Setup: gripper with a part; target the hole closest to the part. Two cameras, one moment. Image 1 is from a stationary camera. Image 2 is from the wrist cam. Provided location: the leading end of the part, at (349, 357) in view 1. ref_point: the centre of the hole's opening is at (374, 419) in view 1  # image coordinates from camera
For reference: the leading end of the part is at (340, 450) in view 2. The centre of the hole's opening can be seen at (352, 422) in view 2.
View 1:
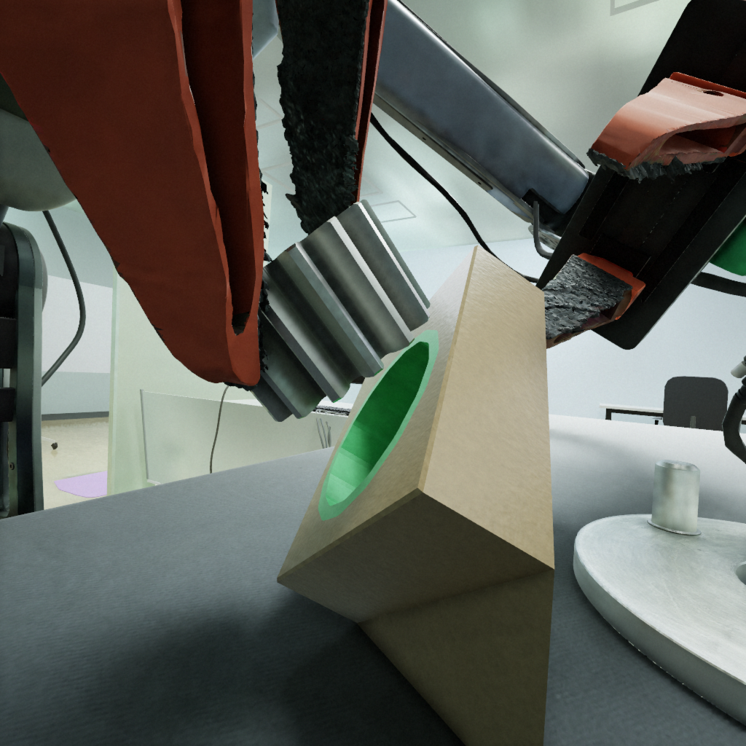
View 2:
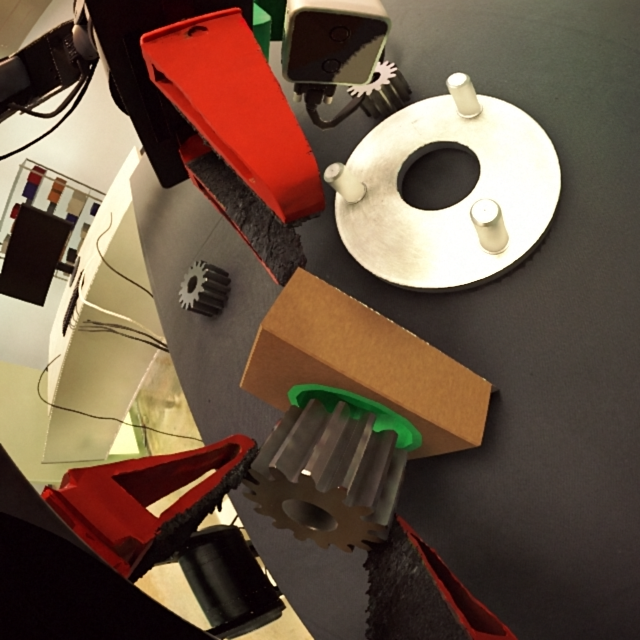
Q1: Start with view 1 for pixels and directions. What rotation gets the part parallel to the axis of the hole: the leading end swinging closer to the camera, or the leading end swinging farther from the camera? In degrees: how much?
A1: Closer, 11 deg

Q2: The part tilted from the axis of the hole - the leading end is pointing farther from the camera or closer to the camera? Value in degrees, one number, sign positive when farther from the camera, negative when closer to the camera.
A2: +11

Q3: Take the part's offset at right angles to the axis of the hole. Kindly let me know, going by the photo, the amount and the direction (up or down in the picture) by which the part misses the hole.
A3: Up, 9 mm

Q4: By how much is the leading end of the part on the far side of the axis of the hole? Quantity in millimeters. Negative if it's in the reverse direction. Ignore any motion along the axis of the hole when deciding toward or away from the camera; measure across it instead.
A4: -5

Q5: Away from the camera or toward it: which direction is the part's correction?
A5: Away from the camera.

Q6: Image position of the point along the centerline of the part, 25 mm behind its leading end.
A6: (279, 261)

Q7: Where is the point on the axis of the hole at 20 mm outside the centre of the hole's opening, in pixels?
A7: (302, 375)

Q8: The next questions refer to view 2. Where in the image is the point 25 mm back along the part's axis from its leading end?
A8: (309, 515)

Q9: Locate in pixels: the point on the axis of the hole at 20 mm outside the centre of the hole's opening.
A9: (330, 474)

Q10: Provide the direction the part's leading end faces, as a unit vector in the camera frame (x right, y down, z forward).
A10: [0.37, -0.45, 0.82]

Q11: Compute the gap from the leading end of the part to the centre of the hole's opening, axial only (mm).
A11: 13 mm

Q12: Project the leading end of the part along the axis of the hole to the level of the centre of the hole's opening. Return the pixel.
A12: (355, 413)

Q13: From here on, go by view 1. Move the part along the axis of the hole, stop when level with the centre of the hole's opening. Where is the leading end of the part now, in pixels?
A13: (398, 388)
